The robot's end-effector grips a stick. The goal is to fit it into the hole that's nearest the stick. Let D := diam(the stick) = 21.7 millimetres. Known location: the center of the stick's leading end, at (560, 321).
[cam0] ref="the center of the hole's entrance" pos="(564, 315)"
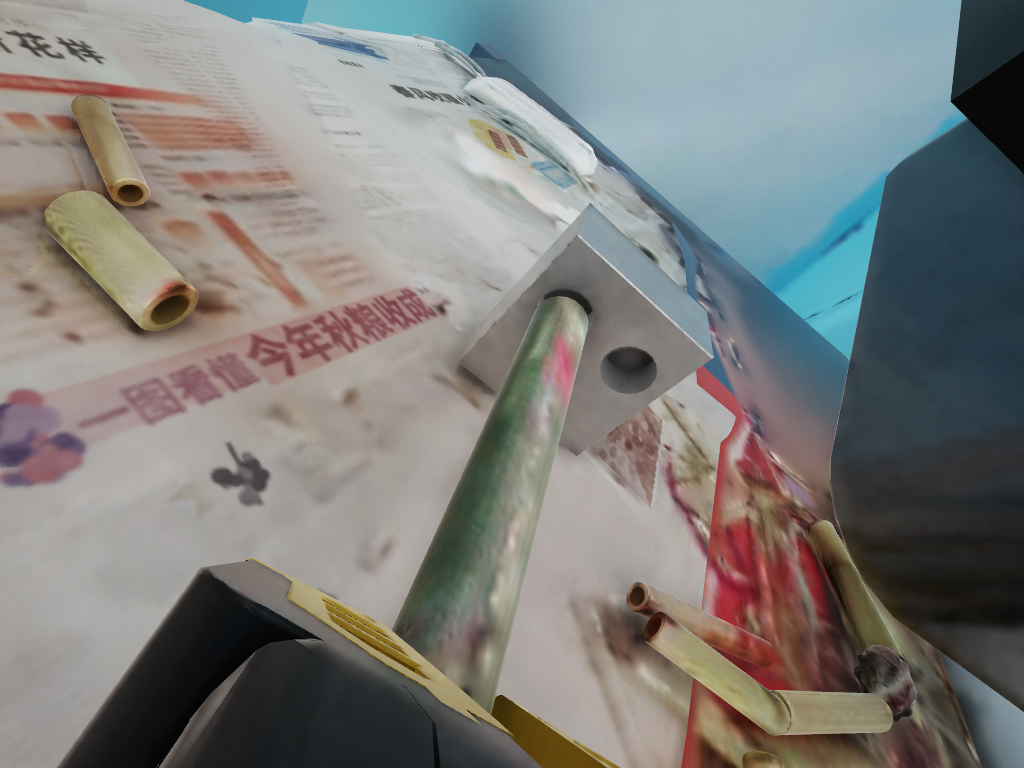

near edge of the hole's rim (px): (572, 289)
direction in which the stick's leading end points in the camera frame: [0.23, -0.54, 0.81]
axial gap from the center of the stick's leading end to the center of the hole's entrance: 9 mm
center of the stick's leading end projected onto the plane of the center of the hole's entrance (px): (564, 311)
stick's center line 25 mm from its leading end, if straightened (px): (549, 353)

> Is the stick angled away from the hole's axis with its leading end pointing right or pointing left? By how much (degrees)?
0°

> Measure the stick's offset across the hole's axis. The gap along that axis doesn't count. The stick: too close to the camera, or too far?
Too close

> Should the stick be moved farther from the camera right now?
Yes

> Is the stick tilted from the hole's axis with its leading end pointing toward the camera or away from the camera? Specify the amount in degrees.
1° away
